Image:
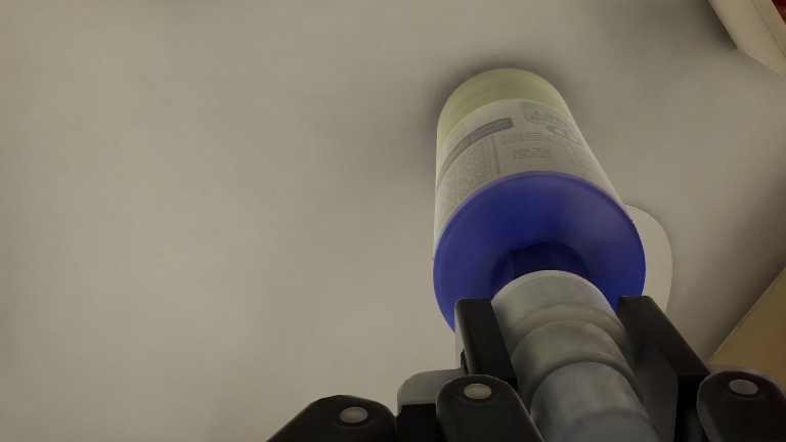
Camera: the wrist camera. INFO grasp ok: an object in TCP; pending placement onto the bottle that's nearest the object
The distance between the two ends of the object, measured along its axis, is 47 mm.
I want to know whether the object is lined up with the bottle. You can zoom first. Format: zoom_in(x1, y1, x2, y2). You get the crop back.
zoom_in(340, 92, 690, 442)
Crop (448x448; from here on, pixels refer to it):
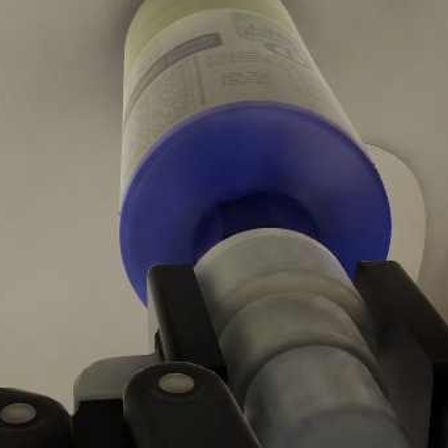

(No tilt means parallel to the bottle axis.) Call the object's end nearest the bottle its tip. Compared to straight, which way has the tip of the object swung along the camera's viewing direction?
Away from the camera

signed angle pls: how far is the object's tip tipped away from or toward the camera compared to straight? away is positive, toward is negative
+5°

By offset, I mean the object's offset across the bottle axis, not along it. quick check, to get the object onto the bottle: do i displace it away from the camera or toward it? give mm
away from the camera, 2.4 mm

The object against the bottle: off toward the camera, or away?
toward the camera

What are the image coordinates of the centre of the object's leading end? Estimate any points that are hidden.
x=264, y=308

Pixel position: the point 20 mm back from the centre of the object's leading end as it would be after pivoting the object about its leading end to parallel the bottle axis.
x=280, y=378

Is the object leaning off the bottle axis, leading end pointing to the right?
no

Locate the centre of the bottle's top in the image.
x=264, y=283

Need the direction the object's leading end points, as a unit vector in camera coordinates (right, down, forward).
[-0.01, -0.28, 0.96]

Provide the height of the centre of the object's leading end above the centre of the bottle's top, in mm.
12.6
